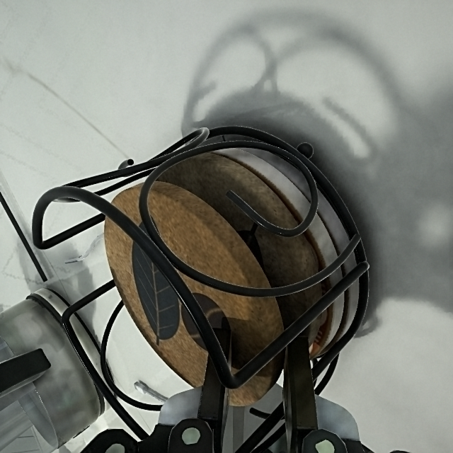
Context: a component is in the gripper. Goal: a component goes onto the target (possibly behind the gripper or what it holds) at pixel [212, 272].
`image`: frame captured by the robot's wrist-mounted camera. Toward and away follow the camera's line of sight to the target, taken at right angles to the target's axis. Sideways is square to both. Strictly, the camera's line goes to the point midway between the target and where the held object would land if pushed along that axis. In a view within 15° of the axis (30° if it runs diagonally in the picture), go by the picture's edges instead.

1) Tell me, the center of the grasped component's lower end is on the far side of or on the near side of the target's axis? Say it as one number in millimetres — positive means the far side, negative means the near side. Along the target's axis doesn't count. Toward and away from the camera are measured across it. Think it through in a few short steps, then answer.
Leading end at (190, 292), target at (212, 272)
Gap along the axis ≈ 10.9 mm
Pushed straight on, it lands at (208, 280)
Its miss has a component of 7.3 px to the far side
Scale that way ≈ 1.27 px/mm
Offset = 7.3 / 1.27 = 5.7 mm
Answer: 5.7
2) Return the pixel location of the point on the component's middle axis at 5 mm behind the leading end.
(181, 298)
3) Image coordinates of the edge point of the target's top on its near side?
(281, 226)
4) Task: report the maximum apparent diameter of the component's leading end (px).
243 px
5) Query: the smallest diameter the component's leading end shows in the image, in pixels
122 px
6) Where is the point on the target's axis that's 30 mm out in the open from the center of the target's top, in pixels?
(156, 308)
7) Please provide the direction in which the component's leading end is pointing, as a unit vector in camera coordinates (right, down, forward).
[0.68, -0.40, 0.62]
